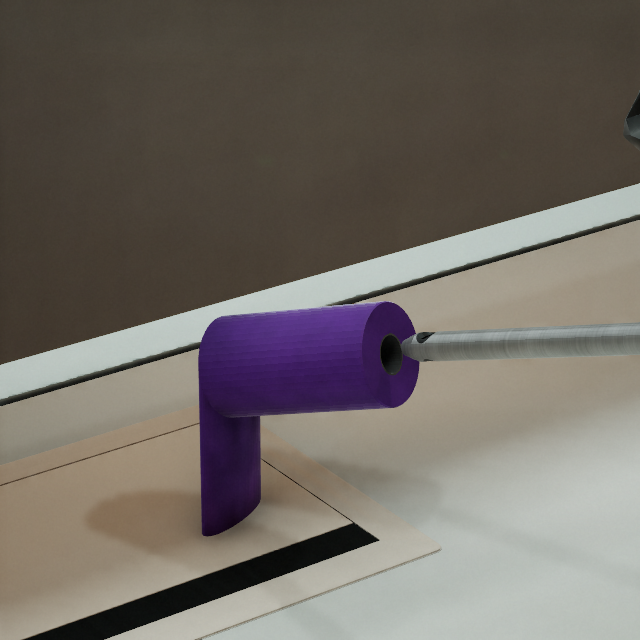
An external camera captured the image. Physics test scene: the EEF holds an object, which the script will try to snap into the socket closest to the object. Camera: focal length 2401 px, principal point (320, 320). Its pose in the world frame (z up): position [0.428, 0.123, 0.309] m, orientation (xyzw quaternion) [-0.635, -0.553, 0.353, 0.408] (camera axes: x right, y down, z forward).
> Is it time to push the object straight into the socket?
No. Tilt the object's back end 15° away from the viewer, pivoting on its leading end. Move the object 2 mm toward the bottom of the picture and 4 mm away from the viewer. Then guide it straight in.
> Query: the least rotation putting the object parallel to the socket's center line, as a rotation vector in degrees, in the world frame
[-6, -1, 14]
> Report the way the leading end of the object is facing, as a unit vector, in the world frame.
[-0.76, -0.54, -0.35]
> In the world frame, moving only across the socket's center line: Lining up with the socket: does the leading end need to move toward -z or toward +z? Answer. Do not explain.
-z
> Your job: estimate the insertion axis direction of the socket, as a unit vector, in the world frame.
[-0.60, -0.74, -0.30]
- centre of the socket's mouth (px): (391, 354)
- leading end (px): (406, 347)
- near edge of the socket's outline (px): (380, 355)
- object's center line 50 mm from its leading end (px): (538, 342)
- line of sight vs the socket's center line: 57°
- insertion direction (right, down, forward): [-0.82, 0.07, 0.57]
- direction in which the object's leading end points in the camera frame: [-0.65, 0.03, 0.76]
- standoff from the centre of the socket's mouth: 8 mm
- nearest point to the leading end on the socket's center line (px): (415, 352)
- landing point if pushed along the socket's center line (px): (382, 349)
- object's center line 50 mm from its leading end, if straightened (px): (568, 335)
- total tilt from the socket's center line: 15°
